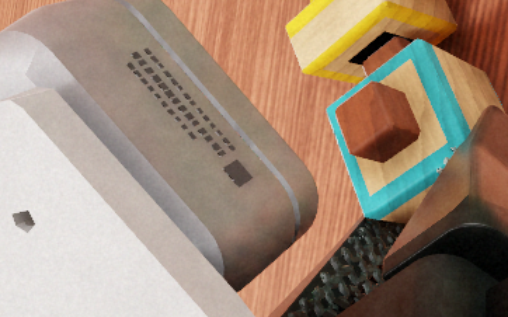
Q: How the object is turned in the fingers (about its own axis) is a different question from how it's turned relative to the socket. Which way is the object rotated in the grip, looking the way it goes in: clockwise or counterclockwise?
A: clockwise

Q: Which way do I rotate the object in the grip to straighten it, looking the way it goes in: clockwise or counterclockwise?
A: counterclockwise

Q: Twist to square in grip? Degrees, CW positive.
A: -6.1°

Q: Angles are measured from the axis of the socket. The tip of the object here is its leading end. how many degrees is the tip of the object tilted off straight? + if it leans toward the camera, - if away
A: -4.8°

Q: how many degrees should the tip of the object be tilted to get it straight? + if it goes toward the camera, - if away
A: +4.8°

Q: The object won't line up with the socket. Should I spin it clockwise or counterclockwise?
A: Spin it 4.9° counterclockwise.

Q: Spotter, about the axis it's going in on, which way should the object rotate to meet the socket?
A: Counterclockwise

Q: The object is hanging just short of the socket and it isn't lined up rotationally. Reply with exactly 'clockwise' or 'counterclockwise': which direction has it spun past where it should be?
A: clockwise

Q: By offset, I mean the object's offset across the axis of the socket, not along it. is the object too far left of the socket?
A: no
